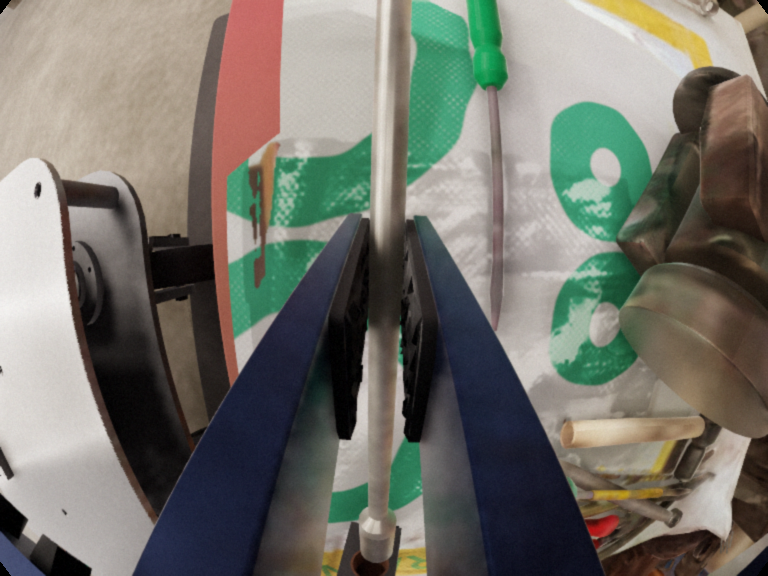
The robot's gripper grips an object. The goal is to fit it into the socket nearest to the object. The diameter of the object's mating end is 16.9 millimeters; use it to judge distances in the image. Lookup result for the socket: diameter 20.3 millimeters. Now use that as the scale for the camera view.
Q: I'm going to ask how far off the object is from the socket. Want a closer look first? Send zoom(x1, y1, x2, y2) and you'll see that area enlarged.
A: zoom(330, 476, 430, 576)
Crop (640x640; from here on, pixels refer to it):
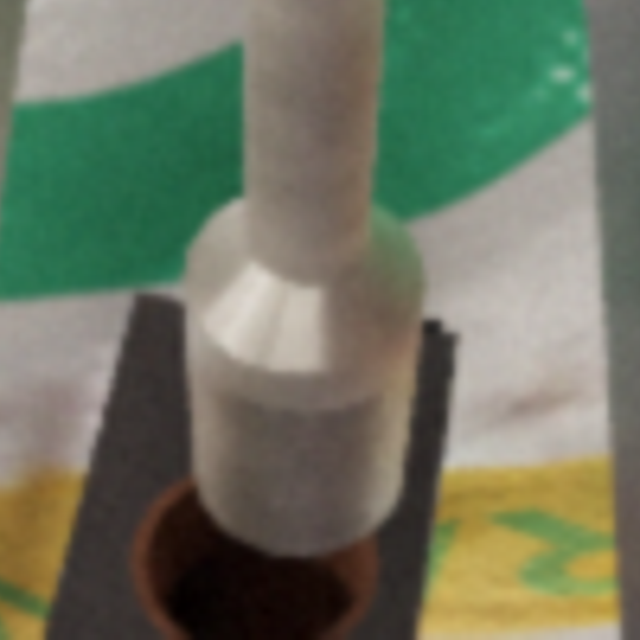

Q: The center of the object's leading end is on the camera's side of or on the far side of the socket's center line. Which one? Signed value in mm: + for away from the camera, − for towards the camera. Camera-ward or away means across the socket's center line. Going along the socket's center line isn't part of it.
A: -3.2
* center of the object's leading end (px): (298, 471)
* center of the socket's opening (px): (254, 561)
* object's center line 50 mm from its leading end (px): (308, 187)
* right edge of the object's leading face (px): (402, 467)
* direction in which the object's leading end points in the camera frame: [-0.03, 0.93, 0.36]
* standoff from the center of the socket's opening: 29.8 mm
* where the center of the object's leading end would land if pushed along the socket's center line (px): (301, 588)
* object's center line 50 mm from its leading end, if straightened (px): (291, 177)
